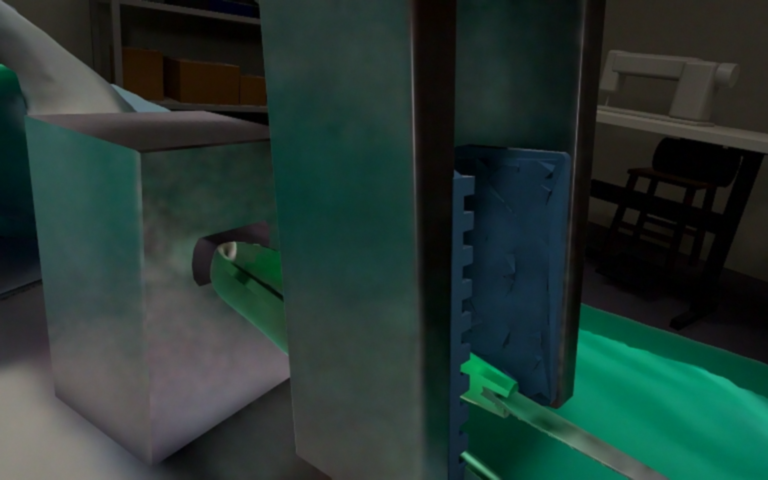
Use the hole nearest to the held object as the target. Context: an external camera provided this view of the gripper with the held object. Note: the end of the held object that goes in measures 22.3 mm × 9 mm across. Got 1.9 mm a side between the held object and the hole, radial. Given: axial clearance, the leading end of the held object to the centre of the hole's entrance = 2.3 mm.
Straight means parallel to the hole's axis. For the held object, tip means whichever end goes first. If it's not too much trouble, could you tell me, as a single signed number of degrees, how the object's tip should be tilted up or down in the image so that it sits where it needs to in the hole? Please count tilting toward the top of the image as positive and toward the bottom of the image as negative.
-6.3°

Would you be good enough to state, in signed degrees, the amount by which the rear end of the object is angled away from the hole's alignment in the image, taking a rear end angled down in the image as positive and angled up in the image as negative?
+6.3°

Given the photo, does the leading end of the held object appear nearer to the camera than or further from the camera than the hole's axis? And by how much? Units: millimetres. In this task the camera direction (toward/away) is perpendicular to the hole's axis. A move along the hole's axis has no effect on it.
3.1 mm nearer

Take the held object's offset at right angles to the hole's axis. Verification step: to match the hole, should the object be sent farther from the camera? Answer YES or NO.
YES

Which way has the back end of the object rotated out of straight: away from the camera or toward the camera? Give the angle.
Toward the camera, 13.0°

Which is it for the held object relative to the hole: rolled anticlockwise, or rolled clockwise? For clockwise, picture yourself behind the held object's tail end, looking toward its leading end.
Clockwise

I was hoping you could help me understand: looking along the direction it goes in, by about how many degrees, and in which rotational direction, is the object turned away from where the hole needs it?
7.9° clockwise

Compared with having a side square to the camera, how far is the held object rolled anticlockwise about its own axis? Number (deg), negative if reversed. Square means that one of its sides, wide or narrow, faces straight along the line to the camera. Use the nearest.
32.3

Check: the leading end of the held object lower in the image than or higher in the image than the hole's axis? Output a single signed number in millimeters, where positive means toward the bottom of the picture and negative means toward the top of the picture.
1.7

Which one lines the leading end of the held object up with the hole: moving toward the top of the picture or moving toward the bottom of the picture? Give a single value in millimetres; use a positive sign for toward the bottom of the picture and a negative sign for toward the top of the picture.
-1.7

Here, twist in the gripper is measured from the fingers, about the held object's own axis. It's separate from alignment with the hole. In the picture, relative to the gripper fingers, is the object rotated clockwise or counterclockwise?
It's rotated clockwise.

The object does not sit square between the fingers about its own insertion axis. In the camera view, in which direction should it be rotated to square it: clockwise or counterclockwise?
Counterclockwise

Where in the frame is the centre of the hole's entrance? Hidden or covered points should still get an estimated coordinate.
[233, 252]

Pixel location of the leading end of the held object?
[229, 257]

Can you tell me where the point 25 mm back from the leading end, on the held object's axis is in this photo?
[285, 294]

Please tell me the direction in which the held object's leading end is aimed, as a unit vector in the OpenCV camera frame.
[-0.69, -0.30, 0.66]

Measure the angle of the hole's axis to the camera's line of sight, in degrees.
47.5

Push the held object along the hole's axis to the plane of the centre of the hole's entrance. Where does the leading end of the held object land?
[222, 254]

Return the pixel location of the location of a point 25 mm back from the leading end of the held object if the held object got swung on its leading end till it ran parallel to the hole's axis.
[306, 289]
